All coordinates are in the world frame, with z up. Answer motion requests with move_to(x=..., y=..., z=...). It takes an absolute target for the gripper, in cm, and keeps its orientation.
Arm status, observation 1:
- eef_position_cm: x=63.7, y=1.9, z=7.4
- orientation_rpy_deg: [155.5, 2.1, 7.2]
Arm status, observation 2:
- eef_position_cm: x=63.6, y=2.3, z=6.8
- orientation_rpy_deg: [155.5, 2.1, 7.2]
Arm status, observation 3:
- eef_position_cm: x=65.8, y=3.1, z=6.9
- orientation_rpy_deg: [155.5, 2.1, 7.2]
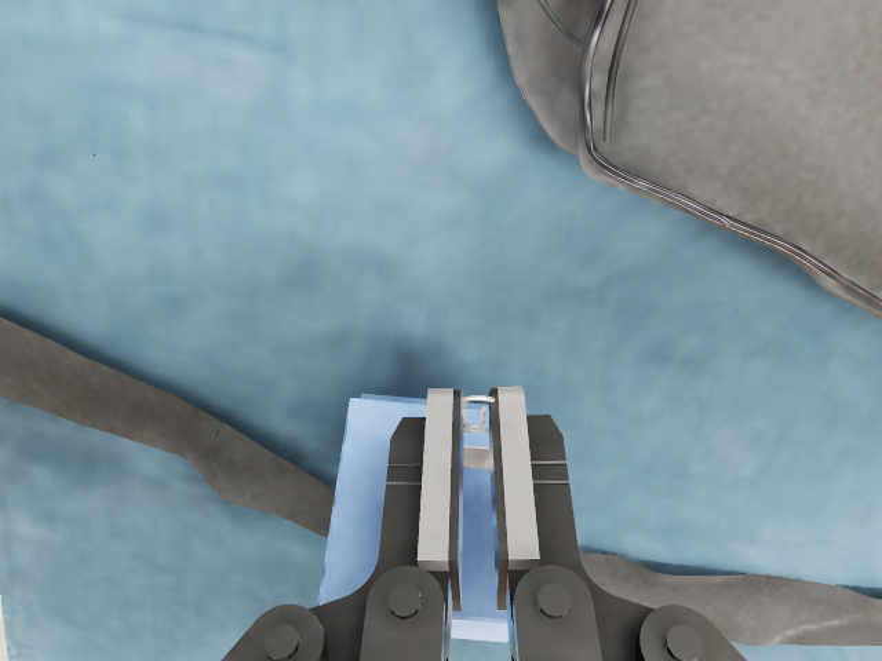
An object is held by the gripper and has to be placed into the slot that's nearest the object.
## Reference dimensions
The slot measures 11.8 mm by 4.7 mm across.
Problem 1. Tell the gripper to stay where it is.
move_to(x=65.8, y=3.1, z=6.9)
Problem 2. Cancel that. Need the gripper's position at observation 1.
x=63.7, y=1.9, z=7.4
